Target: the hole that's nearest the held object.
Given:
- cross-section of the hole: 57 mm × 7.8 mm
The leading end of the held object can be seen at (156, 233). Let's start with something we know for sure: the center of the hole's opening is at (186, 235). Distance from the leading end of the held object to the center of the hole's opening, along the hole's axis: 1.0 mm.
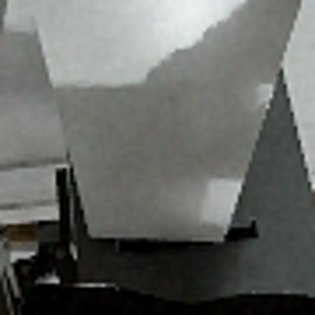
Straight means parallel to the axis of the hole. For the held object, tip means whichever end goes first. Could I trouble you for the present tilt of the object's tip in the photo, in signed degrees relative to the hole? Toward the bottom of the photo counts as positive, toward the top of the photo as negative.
+4°
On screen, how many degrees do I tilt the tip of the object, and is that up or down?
4°, up
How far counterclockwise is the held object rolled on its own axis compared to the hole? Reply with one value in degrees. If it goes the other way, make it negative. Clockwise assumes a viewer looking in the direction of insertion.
-8
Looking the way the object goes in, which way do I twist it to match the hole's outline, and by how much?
Counterclockwise, 8°
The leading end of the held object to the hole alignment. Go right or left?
Right
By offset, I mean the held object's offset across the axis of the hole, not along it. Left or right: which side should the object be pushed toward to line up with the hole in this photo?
right
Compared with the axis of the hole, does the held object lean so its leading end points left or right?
Left
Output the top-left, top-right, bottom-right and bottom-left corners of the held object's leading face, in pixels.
(90, 225), (223, 230), (223, 242), (90, 237)
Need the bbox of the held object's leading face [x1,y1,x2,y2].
[90, 225, 223, 242]
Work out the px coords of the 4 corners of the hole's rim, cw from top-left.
(115, 233), (254, 218), (258, 238), (118, 253)
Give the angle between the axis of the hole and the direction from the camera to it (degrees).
10 deg
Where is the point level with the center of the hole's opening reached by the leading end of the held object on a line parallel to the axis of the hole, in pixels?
(156, 234)
